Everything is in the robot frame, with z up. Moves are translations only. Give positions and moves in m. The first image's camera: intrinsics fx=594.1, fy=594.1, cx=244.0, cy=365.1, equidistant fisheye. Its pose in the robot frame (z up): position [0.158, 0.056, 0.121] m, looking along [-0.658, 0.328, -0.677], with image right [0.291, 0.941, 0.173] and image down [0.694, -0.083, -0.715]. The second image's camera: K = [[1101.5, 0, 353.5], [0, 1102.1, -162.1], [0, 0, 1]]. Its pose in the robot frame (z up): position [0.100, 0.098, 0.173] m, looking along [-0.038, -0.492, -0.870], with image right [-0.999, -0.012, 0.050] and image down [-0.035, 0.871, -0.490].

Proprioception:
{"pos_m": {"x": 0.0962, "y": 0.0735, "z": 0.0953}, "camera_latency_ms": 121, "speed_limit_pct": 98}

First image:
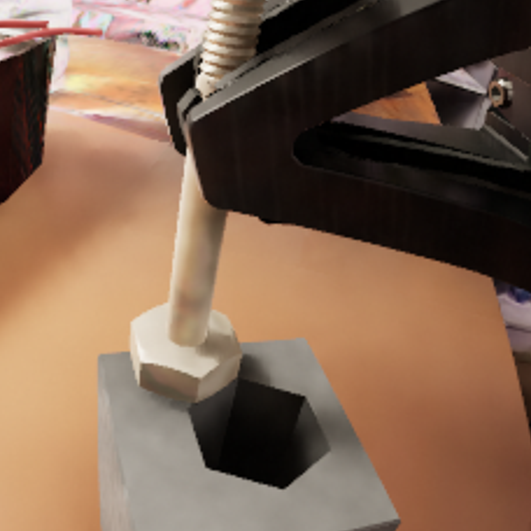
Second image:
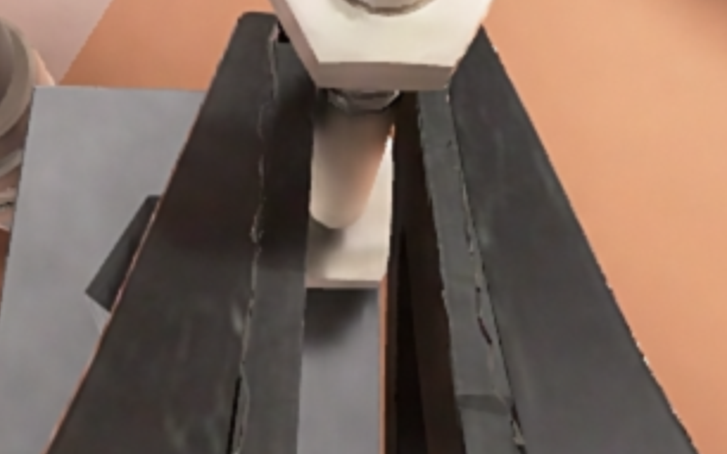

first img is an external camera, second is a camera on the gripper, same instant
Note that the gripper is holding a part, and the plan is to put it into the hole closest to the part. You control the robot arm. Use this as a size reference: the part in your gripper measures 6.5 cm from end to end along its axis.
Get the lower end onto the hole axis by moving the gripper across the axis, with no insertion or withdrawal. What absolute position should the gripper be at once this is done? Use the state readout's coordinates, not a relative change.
{"x": 0.1098, "y": 0.0816, "z": 0.0953}
